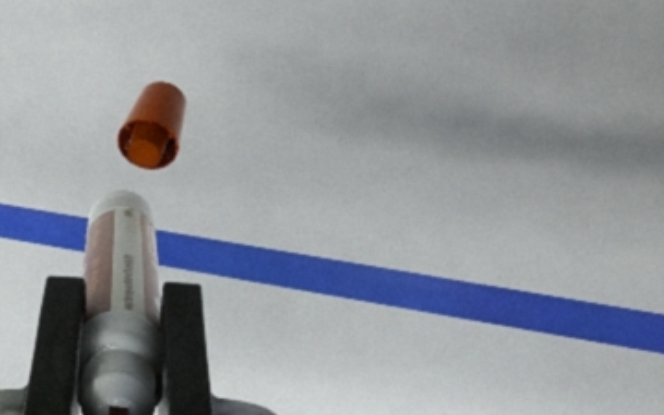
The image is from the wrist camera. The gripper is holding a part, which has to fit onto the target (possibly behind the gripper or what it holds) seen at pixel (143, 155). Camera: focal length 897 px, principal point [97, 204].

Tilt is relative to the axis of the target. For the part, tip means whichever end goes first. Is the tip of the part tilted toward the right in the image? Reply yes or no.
no

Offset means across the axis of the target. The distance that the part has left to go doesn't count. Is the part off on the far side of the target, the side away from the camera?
Yes

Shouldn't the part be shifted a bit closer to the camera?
Yes

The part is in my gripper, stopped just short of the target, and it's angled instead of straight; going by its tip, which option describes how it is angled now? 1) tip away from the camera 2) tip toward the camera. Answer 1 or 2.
1
